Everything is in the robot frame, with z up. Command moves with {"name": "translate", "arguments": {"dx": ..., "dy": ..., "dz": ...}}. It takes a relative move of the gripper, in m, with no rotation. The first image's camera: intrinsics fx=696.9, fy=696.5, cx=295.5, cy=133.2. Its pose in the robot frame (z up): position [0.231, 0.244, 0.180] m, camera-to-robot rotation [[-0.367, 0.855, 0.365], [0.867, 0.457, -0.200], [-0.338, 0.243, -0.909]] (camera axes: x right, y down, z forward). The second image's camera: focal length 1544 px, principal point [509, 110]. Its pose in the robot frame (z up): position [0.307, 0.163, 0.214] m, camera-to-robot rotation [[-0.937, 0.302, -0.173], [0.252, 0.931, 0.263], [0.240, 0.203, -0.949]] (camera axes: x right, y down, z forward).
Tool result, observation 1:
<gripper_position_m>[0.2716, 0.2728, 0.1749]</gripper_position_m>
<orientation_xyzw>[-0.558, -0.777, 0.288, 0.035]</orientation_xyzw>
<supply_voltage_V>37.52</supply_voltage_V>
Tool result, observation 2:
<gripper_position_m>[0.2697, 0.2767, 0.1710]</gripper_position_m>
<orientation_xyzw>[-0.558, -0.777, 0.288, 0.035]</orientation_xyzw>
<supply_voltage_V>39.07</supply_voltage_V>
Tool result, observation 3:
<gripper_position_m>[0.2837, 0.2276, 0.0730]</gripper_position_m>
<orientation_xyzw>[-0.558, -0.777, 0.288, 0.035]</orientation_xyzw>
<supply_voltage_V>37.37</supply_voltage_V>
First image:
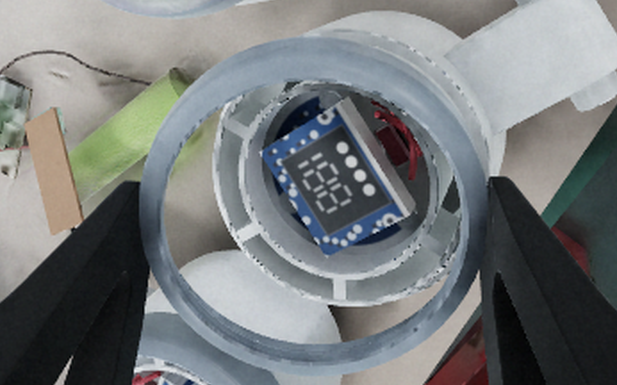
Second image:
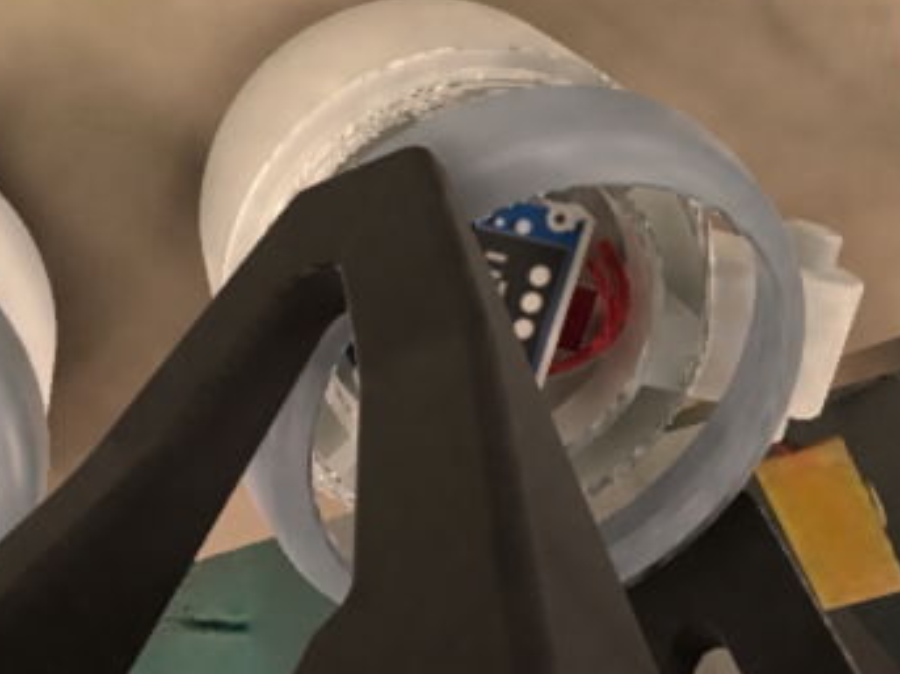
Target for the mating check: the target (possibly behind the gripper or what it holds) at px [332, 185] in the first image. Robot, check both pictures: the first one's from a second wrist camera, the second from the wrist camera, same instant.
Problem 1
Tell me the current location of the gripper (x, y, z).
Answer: [0.2837, 0.2276, 0.0730]
